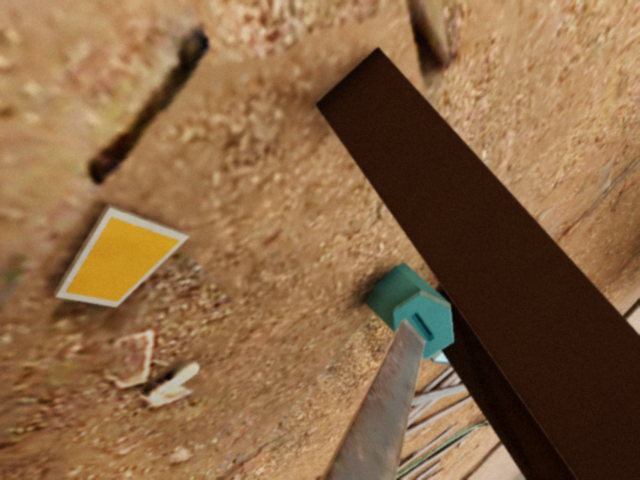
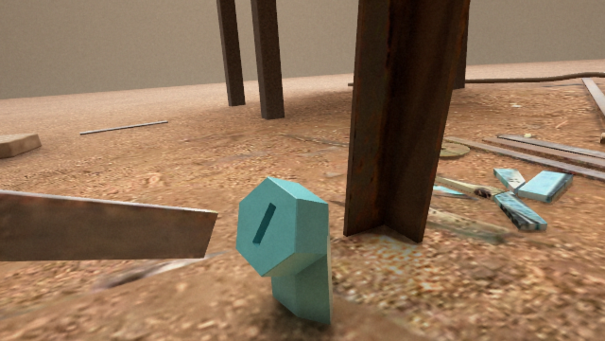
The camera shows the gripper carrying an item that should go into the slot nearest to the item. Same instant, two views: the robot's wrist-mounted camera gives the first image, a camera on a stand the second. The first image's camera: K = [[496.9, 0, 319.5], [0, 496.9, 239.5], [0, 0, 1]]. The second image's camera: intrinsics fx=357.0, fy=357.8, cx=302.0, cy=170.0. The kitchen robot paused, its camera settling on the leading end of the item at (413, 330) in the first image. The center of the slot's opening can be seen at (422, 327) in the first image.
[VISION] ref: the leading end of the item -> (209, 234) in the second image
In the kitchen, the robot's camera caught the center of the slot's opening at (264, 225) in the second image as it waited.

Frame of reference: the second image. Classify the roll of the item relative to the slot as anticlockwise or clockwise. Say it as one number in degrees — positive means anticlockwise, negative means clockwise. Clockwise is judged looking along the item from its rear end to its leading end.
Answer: 7
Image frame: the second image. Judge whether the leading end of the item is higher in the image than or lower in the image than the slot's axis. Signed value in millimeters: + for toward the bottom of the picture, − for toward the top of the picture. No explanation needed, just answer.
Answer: 5
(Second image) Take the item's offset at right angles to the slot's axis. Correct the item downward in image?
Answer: No
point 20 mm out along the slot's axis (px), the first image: (421, 333)
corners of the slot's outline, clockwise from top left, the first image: (410, 316), (416, 312), (435, 338), (429, 341)
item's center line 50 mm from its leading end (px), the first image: (406, 350)
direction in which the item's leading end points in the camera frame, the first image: [0.25, -0.03, 0.97]
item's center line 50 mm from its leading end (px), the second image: (58, 228)
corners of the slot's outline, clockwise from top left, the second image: (270, 202), (276, 207), (257, 248), (252, 242)
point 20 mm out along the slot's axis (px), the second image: (226, 221)
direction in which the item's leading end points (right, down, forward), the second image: [0.67, 0.16, 0.72]
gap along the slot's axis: 27 mm
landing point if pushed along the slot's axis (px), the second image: (261, 237)
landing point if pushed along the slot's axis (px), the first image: (416, 322)
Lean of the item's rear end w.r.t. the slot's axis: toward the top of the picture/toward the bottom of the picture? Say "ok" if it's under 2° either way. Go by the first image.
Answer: ok
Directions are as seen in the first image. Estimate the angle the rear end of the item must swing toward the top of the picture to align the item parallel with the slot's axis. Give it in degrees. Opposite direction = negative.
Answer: -1
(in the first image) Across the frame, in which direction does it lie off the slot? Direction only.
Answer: left
